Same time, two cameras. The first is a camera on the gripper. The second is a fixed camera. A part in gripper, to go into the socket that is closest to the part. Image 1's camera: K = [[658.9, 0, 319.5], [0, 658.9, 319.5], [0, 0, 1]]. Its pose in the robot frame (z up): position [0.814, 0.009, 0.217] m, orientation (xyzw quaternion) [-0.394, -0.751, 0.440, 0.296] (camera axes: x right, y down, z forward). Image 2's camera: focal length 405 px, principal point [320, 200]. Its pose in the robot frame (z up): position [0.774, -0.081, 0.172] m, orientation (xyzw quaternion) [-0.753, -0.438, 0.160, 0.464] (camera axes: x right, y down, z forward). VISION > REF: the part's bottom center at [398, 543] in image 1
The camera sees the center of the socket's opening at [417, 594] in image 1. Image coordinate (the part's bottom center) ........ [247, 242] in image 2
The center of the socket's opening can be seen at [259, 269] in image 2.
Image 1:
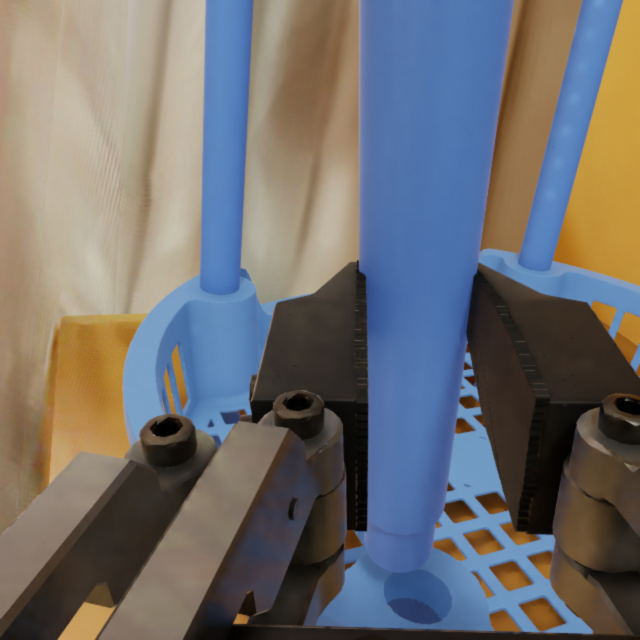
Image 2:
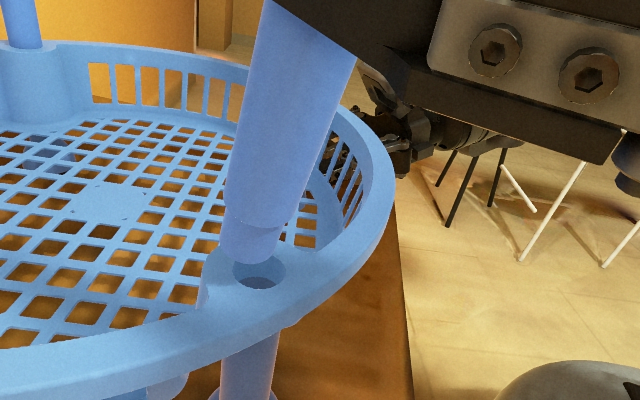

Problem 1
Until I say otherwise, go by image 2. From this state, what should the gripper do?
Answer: Swing the part's top 8° to the left and 13° away from the viewer, pivoting on its bottom. Move the part 5 mm to the right and 6 mm away from the viewer. Then push it straight in.
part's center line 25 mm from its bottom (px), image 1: [402, 484]
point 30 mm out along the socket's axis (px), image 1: [436, 510]
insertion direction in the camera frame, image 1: [-0.10, 0.89, 0.44]
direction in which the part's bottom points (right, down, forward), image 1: [0.04, 0.78, 0.63]
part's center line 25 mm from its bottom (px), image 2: [264, 187]
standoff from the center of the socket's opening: 17 mm
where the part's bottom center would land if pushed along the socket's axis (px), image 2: [243, 281]
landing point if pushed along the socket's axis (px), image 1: [389, 588]
